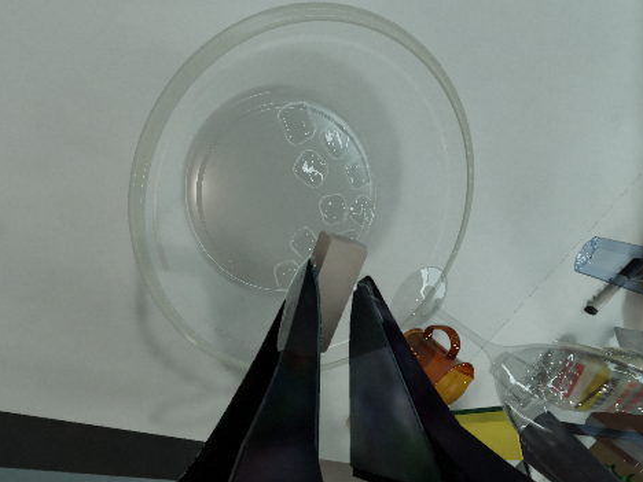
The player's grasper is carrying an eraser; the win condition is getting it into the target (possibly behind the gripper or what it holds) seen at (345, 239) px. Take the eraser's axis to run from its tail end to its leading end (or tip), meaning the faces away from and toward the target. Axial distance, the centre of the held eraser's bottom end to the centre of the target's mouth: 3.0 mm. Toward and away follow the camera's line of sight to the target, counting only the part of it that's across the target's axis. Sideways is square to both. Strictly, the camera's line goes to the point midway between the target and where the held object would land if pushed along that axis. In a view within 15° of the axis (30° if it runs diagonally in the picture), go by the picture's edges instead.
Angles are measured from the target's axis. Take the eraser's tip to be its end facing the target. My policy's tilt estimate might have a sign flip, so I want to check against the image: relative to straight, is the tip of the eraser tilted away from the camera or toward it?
The tip is tilted away from the camera.
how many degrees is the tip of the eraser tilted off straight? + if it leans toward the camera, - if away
-4°
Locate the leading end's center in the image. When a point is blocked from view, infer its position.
[320, 289]
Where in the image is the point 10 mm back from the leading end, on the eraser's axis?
[328, 300]
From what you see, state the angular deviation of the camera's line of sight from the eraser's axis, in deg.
34
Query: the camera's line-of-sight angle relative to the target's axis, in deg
33
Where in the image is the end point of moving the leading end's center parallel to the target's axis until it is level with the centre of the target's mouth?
[317, 286]
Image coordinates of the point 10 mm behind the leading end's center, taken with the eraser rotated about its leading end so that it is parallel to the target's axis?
[329, 301]
